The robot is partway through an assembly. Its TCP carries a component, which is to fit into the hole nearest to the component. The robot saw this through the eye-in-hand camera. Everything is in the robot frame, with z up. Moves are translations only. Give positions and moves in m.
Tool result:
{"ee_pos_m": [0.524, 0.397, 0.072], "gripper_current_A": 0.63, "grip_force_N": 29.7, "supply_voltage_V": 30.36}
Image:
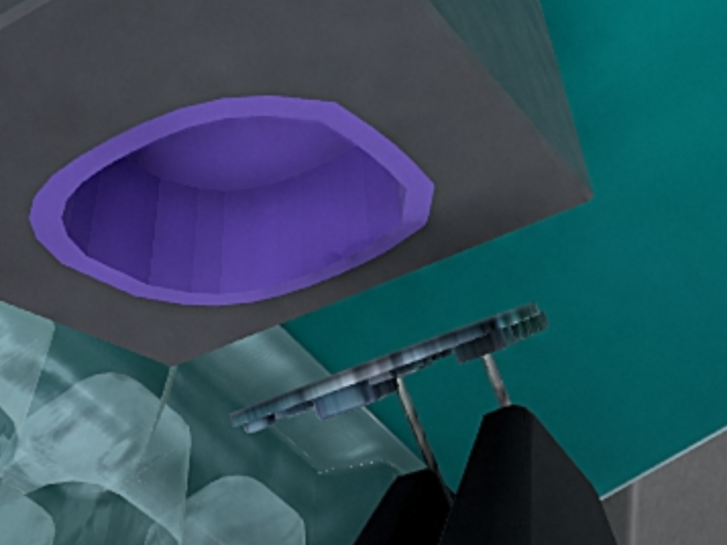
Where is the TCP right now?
[0.524, 0.397, 0.072]
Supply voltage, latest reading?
30.36 V
